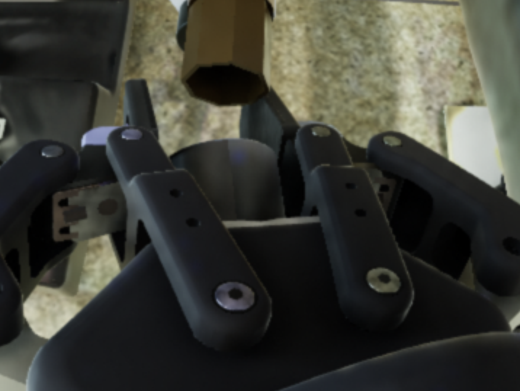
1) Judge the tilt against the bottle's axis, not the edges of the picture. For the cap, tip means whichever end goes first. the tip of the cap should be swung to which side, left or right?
right
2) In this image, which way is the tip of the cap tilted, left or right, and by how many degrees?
Left, 12 degrees
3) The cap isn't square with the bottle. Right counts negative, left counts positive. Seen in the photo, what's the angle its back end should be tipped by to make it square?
12°
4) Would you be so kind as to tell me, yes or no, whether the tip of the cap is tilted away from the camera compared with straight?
Yes
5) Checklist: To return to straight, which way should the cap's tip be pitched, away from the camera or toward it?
The tip should be pitched 2° toward the camera.
